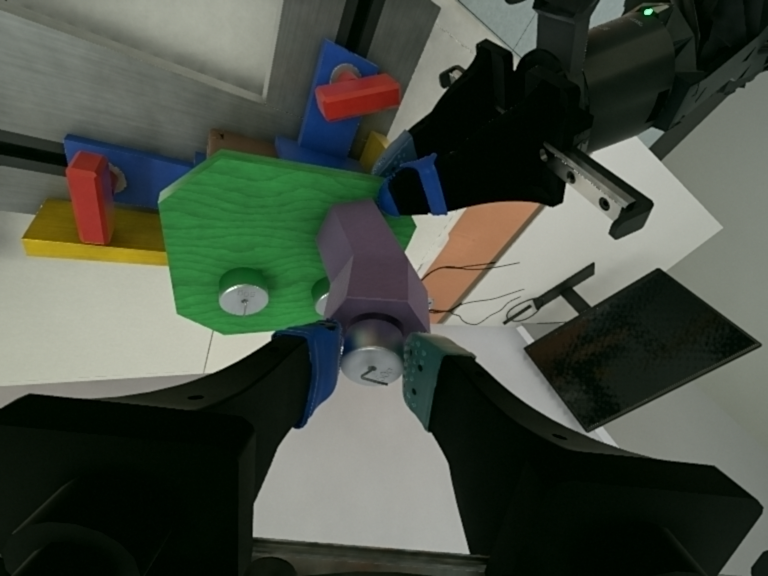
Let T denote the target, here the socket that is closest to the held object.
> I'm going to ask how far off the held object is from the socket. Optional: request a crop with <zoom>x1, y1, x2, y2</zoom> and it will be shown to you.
<zoom>300, 280, 440, 420</zoom>
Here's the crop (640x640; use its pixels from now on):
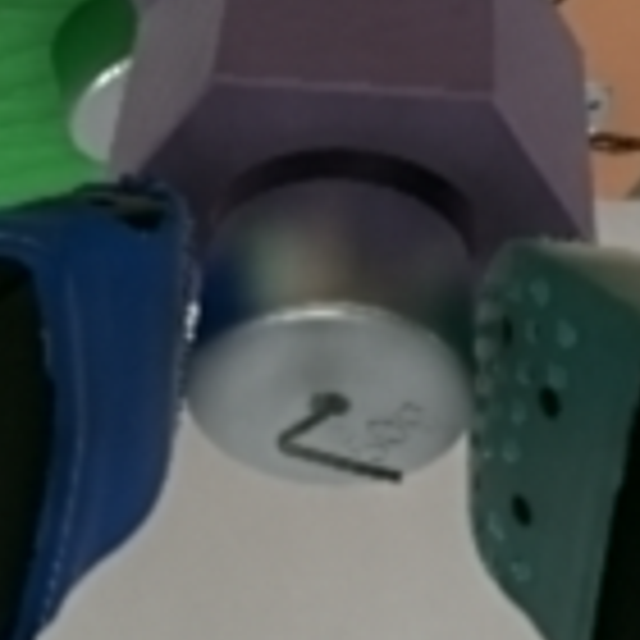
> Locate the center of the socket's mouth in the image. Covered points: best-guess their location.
[346, 233]
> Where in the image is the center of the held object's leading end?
[338, 271]
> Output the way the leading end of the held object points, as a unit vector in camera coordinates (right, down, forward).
[0.03, -0.62, 0.78]
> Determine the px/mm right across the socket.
10.6
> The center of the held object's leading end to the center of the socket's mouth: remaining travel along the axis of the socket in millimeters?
4.6 mm
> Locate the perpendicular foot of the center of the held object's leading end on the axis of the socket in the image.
[343, 273]
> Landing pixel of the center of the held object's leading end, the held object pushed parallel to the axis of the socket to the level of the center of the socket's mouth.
[341, 231]
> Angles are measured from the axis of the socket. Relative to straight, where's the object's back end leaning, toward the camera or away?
It's leaning toward the camera.
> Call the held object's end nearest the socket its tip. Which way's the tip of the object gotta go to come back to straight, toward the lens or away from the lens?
Toward
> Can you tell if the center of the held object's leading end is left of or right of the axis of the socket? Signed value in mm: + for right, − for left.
-0.4
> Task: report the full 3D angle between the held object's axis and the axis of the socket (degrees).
8 deg
